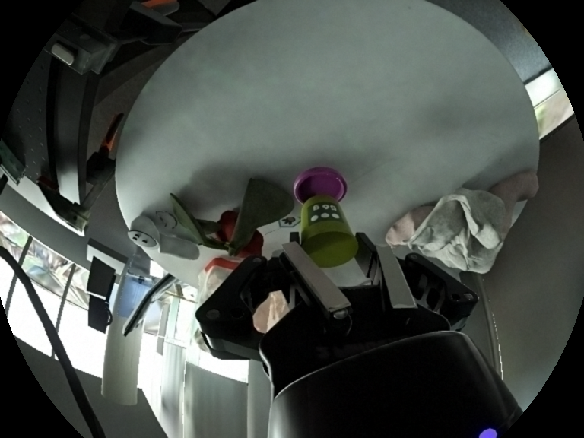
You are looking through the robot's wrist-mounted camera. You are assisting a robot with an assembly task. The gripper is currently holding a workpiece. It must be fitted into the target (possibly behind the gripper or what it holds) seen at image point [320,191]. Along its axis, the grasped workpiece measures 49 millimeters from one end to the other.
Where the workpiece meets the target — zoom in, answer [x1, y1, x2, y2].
[230, 150, 390, 310]
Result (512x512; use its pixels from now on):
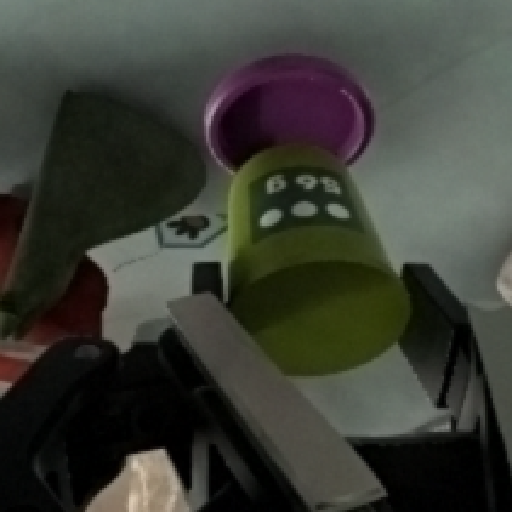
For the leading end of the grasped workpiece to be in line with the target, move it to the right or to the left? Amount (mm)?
right, 1.8 mm
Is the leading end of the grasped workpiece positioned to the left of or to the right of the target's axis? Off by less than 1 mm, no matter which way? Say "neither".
left
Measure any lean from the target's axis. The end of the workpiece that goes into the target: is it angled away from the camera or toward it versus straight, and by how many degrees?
Away from the camera, 9°
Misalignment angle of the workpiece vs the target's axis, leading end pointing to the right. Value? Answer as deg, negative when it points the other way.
-2
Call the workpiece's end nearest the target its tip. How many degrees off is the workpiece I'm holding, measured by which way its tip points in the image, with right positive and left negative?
-2°
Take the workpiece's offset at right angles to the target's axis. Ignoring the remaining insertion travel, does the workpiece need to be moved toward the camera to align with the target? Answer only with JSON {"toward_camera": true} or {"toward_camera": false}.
{"toward_camera": true}
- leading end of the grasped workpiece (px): [291, 191]
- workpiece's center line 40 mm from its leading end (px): [306, 296]
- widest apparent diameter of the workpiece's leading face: 124 px
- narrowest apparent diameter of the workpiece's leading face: 93 px
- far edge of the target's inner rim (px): [296, 180]
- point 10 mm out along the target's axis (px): [294, 159]
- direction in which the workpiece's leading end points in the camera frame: [0.00, -0.69, 0.72]
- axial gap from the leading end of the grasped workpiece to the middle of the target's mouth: 11.3 mm
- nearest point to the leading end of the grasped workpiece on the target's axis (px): [294, 162]
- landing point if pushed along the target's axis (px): [288, 163]
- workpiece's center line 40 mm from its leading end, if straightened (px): [303, 310]
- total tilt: 9°
